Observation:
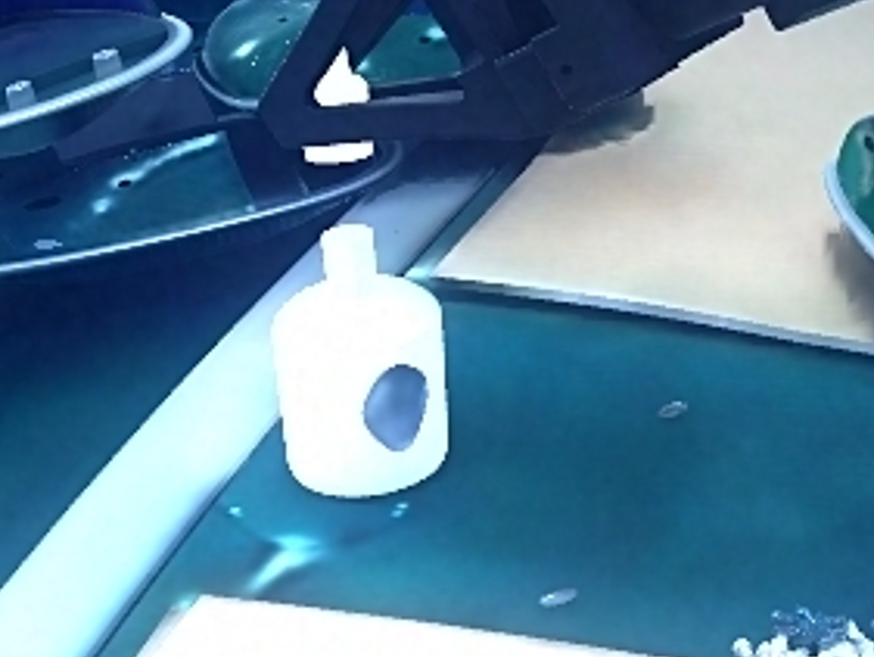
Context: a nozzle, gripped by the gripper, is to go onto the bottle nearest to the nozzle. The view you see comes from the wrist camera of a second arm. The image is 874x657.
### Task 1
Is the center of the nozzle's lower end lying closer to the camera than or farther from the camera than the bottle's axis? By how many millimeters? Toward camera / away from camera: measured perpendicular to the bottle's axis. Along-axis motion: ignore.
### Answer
Hard to tell from this view: probably between 2.0 mm closer and 8.0 mm farther. A closer look or another angle would help.
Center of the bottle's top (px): [346, 233]
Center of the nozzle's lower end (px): [338, 154]
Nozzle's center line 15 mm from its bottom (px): [333, 100]
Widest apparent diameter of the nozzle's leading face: 68 px
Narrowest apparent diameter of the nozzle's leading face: 16 px
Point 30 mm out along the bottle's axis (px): [334, 130]
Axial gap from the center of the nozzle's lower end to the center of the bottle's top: 22.4 mm
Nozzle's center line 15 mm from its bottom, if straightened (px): [332, 101]
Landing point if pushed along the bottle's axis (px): [347, 230]
